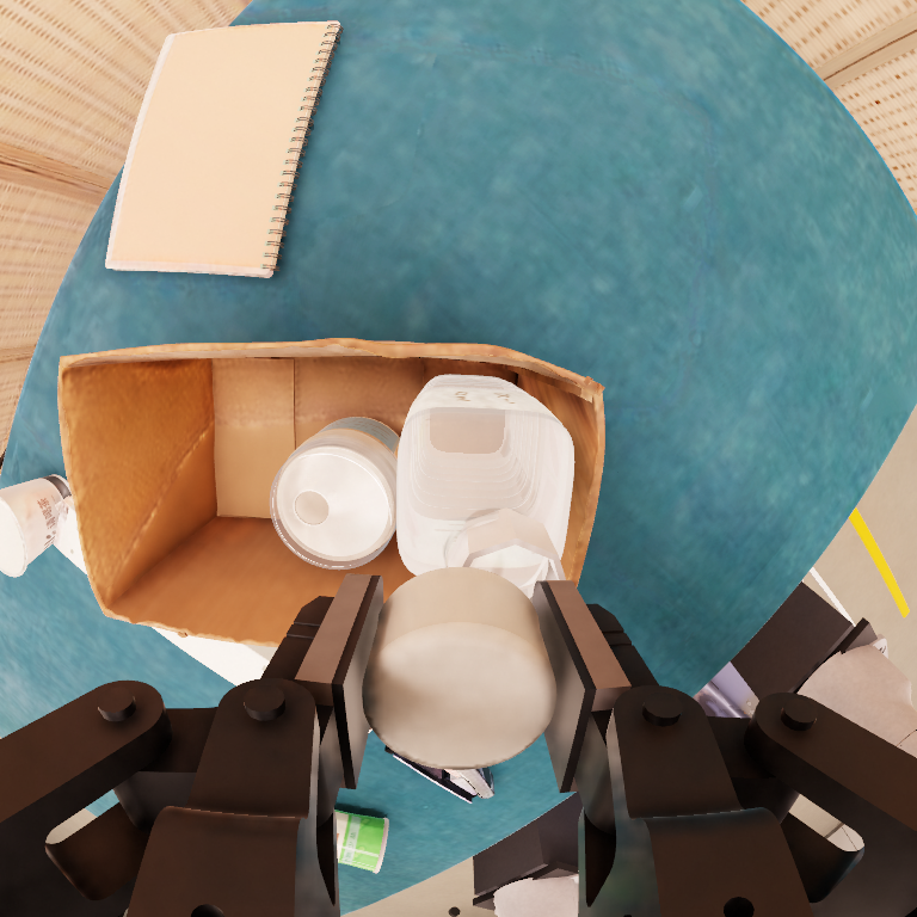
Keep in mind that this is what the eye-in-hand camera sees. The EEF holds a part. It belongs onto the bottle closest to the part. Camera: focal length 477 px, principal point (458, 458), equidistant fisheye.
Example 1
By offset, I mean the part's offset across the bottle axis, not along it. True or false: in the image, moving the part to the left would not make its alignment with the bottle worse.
False
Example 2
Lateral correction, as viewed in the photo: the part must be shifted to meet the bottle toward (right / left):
Right
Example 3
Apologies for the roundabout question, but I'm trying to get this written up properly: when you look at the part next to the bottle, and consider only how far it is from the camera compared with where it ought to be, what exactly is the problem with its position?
It's too far from the camera
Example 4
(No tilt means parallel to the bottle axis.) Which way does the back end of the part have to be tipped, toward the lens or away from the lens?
Away from the lens
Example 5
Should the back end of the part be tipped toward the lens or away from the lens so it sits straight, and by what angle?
Away from the lens, 3°
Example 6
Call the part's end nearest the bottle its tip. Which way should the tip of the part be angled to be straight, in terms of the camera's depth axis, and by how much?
Toward the camera, 3°
